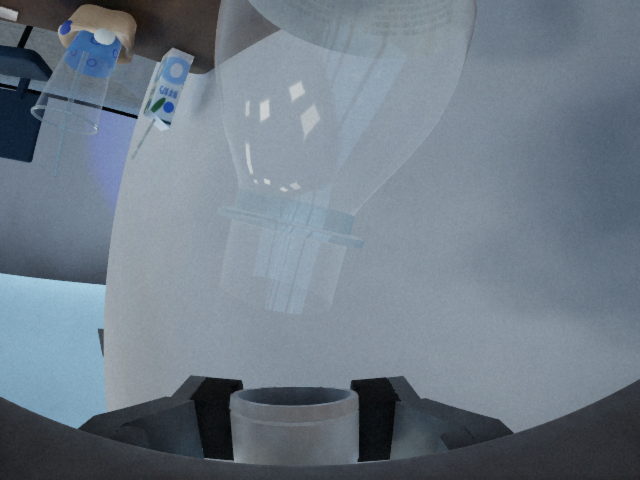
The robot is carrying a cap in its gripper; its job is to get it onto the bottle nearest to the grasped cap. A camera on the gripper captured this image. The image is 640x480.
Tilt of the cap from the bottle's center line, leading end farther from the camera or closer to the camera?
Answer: Farther
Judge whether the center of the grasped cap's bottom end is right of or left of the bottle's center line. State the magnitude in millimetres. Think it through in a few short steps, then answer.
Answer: Leading end at [294, 394], bottle at [289, 230]
Gap along the axis ≈ 38.1 mm
Pushed straight on, it lands at [333, 242]
Its miss has a component of 45.1 px right
Scale that way ≈ 4.6 px/mm
Offset = 45.1 / 4.6 = 9.8 mm
Answer: 9.8 mm right
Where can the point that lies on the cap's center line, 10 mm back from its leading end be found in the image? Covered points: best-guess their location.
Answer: [295, 432]
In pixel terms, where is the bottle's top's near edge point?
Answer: [281, 235]
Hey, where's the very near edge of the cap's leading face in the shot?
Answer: [288, 407]
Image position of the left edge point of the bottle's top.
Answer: [220, 214]
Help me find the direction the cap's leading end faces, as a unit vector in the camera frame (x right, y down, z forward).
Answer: [-0.02, -0.95, 0.32]
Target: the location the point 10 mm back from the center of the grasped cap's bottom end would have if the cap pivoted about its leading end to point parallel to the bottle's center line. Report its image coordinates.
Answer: [286, 424]
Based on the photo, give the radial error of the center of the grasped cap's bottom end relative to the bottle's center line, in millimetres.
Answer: 10.3
